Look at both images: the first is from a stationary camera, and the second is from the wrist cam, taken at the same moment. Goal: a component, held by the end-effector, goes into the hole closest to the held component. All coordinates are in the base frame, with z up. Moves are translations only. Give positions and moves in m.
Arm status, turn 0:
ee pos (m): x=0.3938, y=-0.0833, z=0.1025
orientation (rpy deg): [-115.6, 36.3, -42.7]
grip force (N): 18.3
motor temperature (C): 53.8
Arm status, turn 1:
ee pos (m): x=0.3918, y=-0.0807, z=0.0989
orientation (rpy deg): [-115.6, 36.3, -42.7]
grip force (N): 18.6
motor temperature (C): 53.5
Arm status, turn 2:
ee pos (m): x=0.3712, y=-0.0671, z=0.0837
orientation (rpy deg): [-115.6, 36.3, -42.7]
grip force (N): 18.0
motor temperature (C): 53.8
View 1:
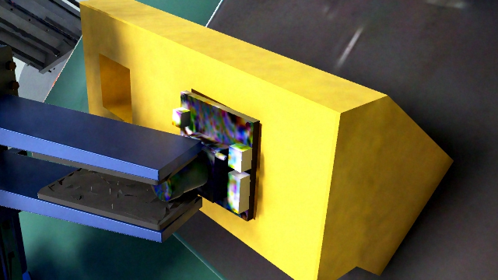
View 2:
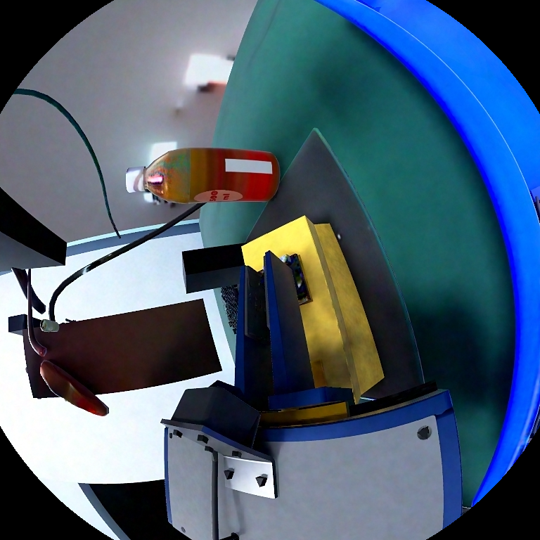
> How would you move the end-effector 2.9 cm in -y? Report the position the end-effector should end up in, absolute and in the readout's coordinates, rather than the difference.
x=0.3712, y=-0.0961, z=0.0837
